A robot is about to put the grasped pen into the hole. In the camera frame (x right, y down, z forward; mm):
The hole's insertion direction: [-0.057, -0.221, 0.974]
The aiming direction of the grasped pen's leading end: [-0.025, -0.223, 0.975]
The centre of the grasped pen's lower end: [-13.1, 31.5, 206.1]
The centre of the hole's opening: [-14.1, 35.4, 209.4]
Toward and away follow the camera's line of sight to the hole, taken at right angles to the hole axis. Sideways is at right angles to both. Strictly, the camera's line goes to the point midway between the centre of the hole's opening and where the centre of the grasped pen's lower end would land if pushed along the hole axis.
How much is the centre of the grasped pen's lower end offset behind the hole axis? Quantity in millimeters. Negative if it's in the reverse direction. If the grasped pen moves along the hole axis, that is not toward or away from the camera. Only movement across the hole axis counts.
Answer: -4

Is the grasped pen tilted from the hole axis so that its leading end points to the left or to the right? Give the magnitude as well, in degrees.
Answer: Right, 2°

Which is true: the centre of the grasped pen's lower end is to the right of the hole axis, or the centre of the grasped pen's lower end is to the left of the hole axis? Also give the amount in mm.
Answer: Right, 1 mm

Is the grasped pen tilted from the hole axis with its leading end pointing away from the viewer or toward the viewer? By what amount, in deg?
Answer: 0°
